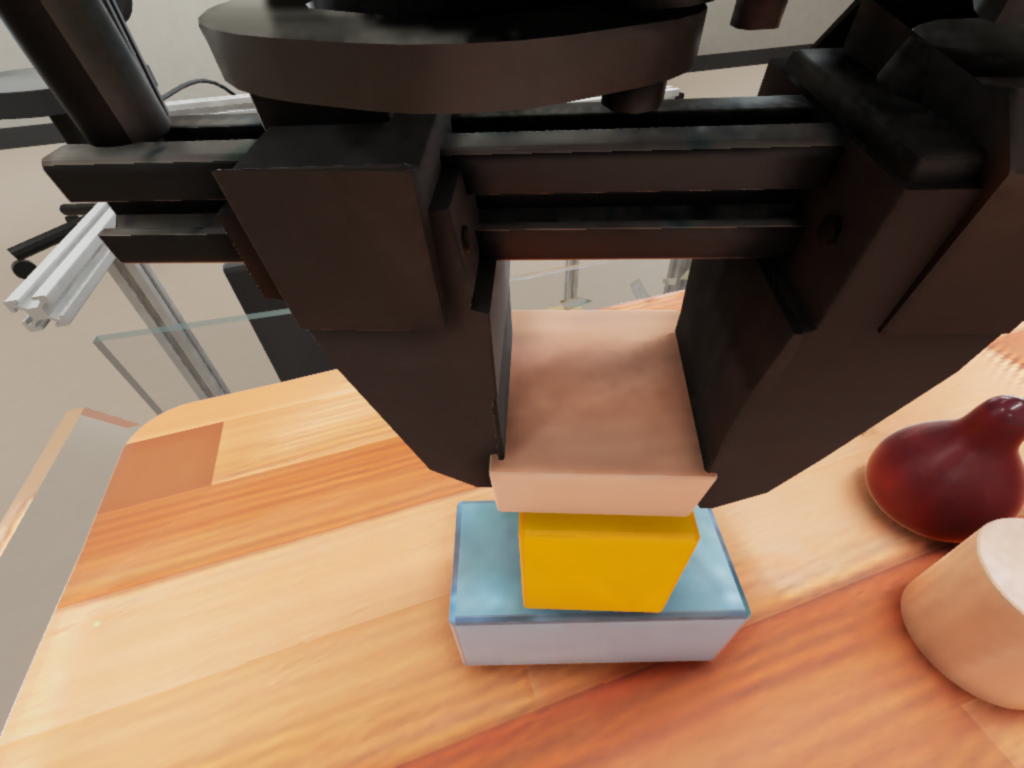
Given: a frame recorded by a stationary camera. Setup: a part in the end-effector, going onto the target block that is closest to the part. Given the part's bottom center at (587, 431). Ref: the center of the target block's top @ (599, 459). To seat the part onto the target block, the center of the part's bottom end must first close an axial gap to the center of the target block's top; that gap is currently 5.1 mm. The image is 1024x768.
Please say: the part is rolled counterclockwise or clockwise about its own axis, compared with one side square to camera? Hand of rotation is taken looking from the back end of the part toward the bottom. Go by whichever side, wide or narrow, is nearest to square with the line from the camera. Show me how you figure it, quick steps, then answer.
Across its bottom, its midline runs from (502, 429) to (674, 432)
Square to the camera, that would run from (505, 416) to (675, 447)
So it's rolled about 11° counterclockwise
So: counterclockwise
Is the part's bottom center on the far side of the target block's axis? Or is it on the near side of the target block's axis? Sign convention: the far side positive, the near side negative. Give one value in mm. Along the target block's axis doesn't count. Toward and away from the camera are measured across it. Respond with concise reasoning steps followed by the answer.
Bottom at (587, 431), target block at (599, 459)
Gap along the axis ≈ 5.1 mm
Pushed straight on, it lands at (585, 449)
Its miss has a component of 7.5 px to the far side
Scale that way ≈ 4.4 px/mm
Offset = 7.5 / 4.4 = 1.7 mm
So: 1.7
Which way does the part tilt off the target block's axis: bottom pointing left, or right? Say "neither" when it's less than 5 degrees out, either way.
neither
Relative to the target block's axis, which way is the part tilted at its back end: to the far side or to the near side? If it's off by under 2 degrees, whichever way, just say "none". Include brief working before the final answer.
Bottom at (587, 431)
10 mm back along its center line: (592, 399)
If it were straight, that would be at (592, 389)
The difference has a component of 8.6 px to the near side
At about 4.43 px/mm, that's 8.6 / 4.43 = 1.9 mm
Its back end leans asin(1.9 / 10) = 11° that way, so its bottom points to the far side
So: near side
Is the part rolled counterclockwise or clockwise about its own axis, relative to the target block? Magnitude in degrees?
clockwise, 1 degree
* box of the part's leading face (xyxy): [497, 363, 689, 518]
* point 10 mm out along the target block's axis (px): (605, 421)
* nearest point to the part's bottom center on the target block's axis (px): (602, 441)
